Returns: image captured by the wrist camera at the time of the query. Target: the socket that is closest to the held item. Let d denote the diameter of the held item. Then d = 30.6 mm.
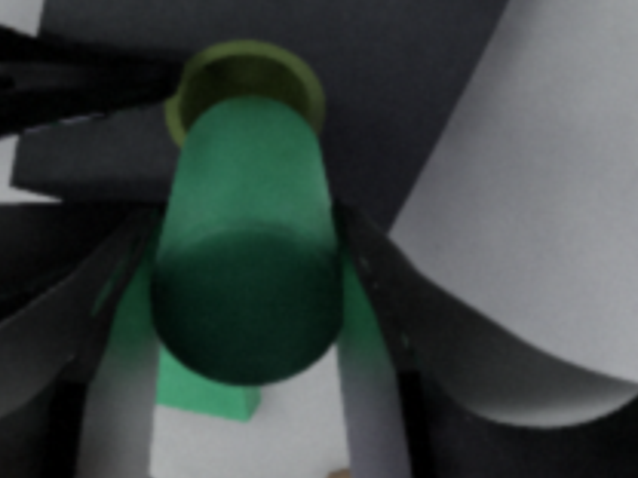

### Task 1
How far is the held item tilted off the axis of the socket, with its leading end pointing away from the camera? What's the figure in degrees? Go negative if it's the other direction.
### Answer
16

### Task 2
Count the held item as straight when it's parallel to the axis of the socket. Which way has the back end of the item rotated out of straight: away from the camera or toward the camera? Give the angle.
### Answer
Toward the camera, 16°
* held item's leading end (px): (250, 161)
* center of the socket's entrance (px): (245, 111)
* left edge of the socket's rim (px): (177, 110)
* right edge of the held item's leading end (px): (321, 163)
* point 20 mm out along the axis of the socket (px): (243, 164)
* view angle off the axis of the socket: 34°
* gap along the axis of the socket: 18.8 mm
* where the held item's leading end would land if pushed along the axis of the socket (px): (251, 113)
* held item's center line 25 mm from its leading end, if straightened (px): (248, 240)
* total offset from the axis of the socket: 1.5 mm
